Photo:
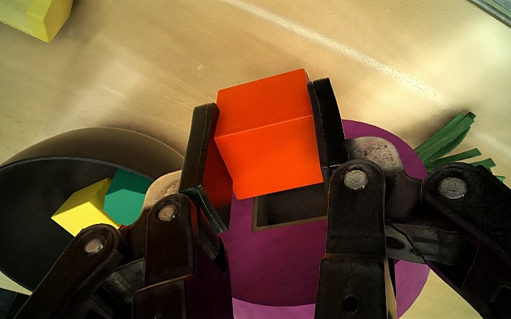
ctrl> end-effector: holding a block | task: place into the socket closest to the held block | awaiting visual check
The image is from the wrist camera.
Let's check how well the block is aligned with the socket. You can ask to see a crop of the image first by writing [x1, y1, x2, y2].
[150, 29, 440, 319]
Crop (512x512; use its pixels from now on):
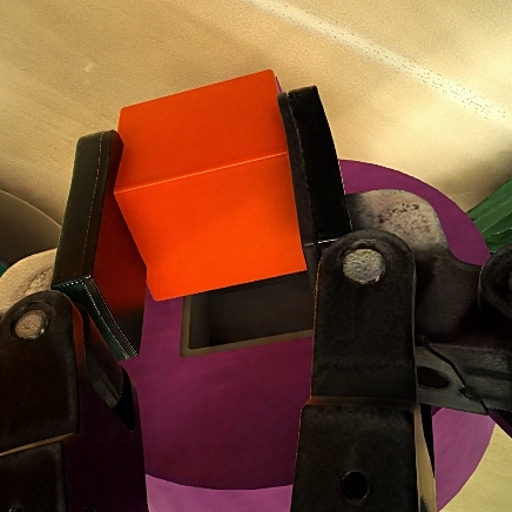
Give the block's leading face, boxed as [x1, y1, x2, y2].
[154, 176, 319, 304]
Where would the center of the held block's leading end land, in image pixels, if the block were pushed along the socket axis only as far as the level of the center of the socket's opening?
(258, 316)
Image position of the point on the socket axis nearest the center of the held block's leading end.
(231, 206)
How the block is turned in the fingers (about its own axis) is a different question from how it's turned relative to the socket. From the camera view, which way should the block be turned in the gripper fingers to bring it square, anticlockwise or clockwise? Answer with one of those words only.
clockwise
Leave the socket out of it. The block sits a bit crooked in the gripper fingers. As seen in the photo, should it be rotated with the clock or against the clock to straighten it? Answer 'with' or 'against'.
with
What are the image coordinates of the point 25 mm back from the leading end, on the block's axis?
(198, 136)
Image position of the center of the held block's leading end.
(230, 236)
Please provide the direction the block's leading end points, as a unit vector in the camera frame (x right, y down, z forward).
[0.28, 0.75, 0.60]
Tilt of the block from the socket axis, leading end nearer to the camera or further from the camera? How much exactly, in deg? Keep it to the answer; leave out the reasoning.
0 degrees
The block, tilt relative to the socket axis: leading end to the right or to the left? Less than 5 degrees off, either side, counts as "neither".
neither
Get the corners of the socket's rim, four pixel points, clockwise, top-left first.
(193, 253), (321, 228), (338, 324), (188, 350)
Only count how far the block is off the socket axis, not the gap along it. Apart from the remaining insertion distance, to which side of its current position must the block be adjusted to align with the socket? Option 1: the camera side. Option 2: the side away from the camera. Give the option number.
2
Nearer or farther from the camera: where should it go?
farther
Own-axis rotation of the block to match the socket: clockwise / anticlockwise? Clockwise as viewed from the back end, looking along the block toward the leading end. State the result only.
clockwise
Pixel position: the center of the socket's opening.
(258, 285)
